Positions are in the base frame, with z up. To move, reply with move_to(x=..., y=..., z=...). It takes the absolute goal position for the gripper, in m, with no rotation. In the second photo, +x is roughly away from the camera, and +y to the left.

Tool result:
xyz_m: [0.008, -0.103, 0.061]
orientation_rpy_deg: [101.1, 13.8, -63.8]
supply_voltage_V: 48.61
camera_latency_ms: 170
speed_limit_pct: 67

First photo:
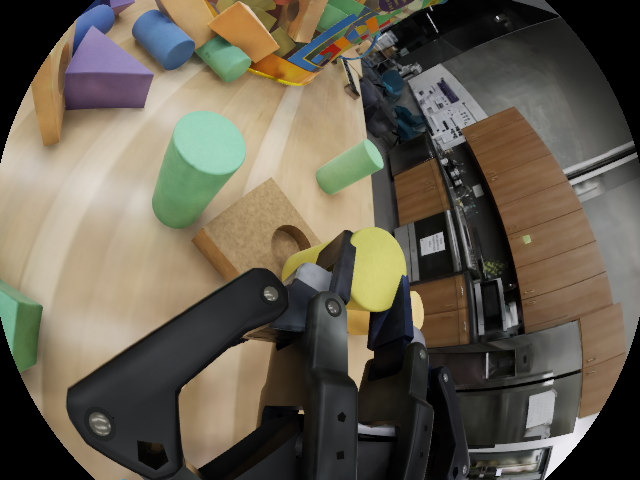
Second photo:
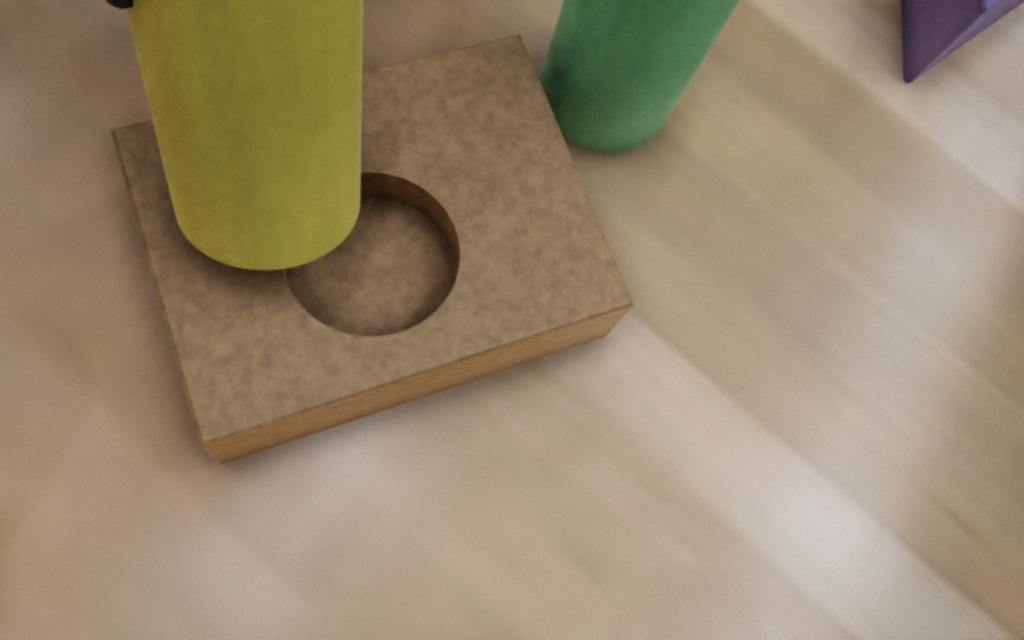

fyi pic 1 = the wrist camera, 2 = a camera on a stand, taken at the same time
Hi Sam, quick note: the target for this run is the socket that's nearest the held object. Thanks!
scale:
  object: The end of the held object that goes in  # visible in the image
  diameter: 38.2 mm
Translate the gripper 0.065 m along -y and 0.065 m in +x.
move_to(x=0.073, y=-0.168, z=0.061)
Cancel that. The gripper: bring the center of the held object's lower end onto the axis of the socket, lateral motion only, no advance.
move_to(x=0.000, y=-0.124, z=0.061)
